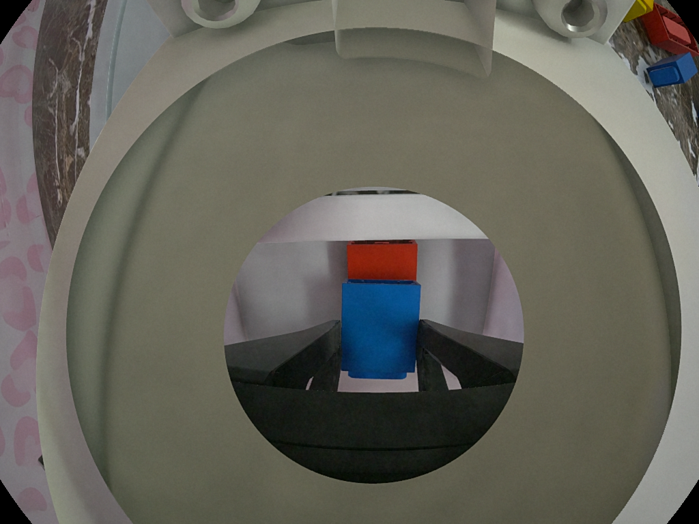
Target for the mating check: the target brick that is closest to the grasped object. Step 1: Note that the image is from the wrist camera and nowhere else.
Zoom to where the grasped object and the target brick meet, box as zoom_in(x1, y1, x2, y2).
zoom_in(250, 170, 460, 380)
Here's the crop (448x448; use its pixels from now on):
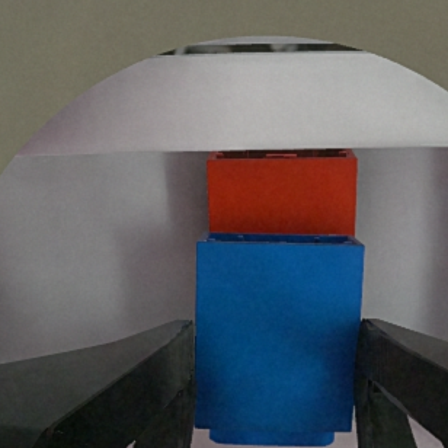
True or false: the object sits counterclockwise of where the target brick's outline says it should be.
False.
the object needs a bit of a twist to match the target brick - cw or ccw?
ccw
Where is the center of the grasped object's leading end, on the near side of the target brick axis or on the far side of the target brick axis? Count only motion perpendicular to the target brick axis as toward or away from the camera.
far side
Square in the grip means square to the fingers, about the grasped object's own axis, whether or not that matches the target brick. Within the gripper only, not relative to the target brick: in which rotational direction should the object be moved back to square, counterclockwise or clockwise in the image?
Counterclockwise
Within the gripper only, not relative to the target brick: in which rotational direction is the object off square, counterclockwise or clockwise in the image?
Clockwise
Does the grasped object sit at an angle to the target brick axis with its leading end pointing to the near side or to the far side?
far side
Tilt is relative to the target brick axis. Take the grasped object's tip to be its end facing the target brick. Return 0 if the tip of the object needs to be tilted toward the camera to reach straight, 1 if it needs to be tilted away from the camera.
0
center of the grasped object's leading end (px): (275, 321)
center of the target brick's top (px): (282, 245)
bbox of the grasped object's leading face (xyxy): [201, 231, 352, 403]
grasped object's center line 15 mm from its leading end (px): (277, 341)
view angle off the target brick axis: 22 degrees
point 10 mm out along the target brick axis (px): (283, 263)
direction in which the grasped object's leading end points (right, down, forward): [0.08, -0.05, 1.00]
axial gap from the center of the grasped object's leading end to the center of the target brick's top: 7 mm
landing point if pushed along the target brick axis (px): (275, 306)
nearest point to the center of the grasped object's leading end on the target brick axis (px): (283, 257)
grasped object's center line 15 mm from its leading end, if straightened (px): (276, 358)
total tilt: 15 degrees
